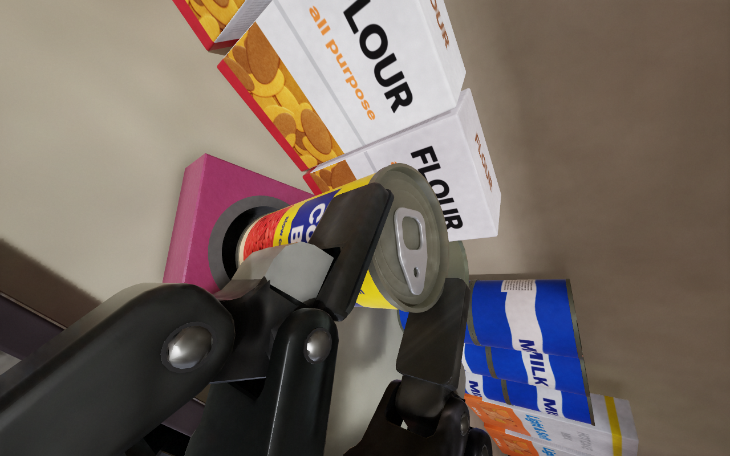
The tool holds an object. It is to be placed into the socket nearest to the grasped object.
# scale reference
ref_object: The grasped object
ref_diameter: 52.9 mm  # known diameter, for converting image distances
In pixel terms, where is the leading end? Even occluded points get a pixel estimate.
(281, 256)
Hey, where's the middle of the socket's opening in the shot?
(270, 251)
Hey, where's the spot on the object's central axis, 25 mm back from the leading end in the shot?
(306, 252)
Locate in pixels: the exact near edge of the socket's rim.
(221, 257)
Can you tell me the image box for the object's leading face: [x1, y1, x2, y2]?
[235, 212, 317, 302]
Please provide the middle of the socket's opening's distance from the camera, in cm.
16.2 cm
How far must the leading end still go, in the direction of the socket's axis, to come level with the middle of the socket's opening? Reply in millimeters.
3.6 mm
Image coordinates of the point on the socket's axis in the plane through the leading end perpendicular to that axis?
(273, 251)
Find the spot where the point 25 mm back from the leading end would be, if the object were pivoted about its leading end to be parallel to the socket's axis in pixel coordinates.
(309, 253)
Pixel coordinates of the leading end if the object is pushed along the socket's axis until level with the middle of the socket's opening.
(278, 256)
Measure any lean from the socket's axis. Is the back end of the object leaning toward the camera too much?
Yes
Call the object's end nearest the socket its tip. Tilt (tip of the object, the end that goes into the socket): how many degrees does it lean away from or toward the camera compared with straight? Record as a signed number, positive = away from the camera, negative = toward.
4.1°
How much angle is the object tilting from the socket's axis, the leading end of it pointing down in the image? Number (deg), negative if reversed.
1.3
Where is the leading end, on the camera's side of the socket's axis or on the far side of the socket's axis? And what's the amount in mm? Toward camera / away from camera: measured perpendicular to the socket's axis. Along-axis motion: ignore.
5.1 mm to the far side
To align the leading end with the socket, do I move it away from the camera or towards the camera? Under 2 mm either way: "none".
towards
